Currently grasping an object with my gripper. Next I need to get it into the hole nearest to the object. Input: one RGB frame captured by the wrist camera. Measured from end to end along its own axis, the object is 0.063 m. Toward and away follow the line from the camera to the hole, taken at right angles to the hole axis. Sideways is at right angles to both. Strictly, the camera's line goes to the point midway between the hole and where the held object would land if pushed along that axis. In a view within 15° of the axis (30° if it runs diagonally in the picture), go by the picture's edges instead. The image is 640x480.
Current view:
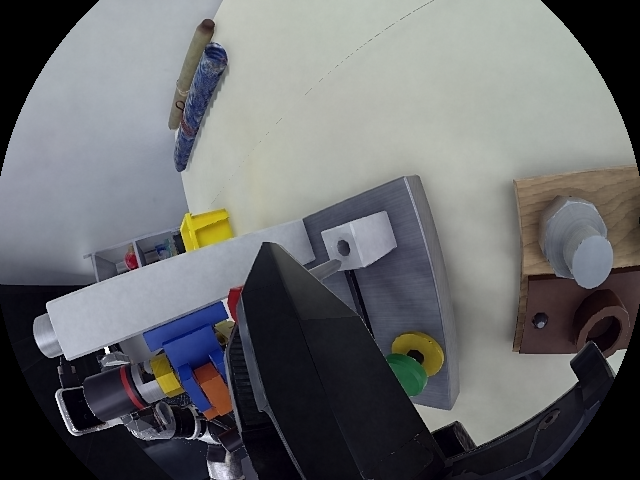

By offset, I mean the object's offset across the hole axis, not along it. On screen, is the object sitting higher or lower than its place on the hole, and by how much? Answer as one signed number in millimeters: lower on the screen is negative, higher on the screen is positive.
-6.0 mm
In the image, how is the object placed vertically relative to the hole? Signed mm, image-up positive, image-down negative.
-6.0 mm
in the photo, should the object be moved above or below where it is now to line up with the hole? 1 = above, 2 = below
1
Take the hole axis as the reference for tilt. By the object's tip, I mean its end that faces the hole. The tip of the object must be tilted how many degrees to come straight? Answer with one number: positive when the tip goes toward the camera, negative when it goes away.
+14°
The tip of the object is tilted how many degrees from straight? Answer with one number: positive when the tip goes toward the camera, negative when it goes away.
-14°
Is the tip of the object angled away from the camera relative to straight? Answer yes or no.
yes
